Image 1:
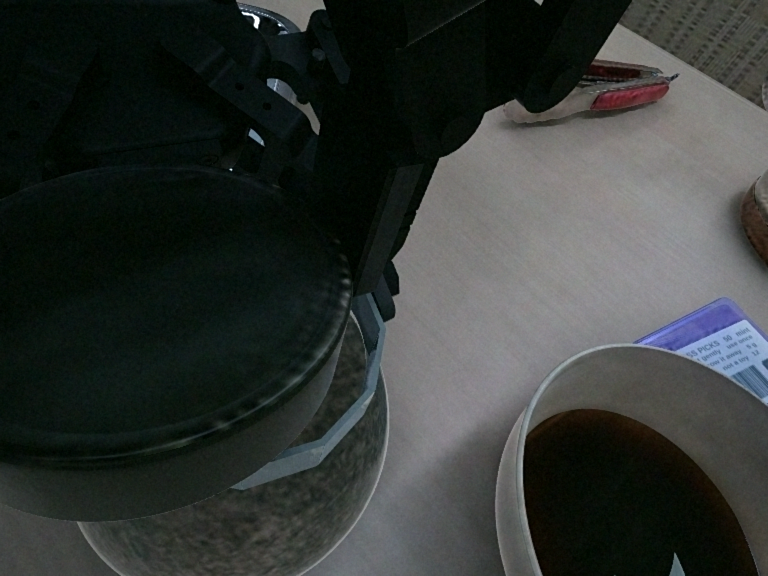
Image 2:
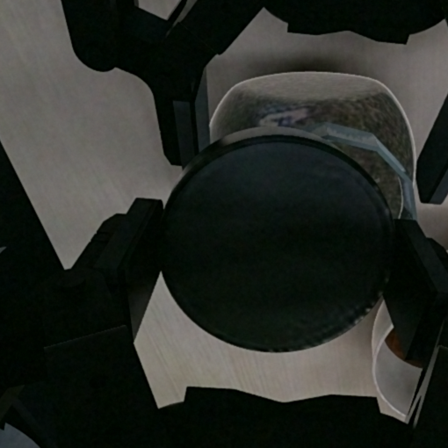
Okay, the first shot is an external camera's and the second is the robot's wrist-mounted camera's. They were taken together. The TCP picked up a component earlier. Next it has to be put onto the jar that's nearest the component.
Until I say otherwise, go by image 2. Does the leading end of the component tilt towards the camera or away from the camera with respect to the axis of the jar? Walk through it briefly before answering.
If it were straight, the component would be seen about 31° from end-on
It's seen about 23° from end-on
Its tail end leans 31 - 23 = 8° towards the camera, so its leading end points away from the camera
=> away
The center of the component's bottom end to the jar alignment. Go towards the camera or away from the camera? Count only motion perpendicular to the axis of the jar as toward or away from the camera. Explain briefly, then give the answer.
Image 2: leading end at [272, 235], jar at [325, 226]
Image 1: leading end at [161, 335], jar at [250, 325]
Let g be the gap along the axis, d the offset away from image 2's camera, and s the offset to the right in image 2
s ≈ -17.3 mm
In image 2 it looks 0.2 mm out along the axis: 0.51 g + 0.85 d + 0.1 s = 0.2
In image 1 it looks -1.5 mm out along the axis: 0.52 g - 0.75 d + 0.42 s = -1.5
Solving: g = 7.7 mm, d = -2.3 mm
=> away
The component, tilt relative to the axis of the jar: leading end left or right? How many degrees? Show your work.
Leading end at [272, 235]
10 mm back along its center line: [272, 248]
If it were straight, that would be at [271, 252]
The difference has a component of 1.6 px right
At about 3.36 px/mm, that's 1.6 / 3.36 = 0.5 mm
Its tail end leans asin(0.5 / 10) = 3° that way, so its leading end points left
=> 3 degrees left
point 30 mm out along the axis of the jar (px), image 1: [250, 233]
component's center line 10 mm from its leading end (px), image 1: [152, 299]
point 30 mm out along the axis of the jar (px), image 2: [333, 281]
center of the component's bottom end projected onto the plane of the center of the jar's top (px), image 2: [272, 223]
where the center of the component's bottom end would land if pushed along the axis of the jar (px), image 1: [167, 354]
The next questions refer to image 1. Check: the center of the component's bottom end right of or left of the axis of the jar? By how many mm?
17.0 mm left
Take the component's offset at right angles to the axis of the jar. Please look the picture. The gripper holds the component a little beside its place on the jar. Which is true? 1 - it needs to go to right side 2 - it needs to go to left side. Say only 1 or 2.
1
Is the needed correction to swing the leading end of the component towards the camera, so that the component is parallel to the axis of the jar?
no
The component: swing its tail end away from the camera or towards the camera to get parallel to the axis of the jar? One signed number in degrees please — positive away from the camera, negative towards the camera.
-9
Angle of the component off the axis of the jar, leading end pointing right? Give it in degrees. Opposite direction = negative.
0
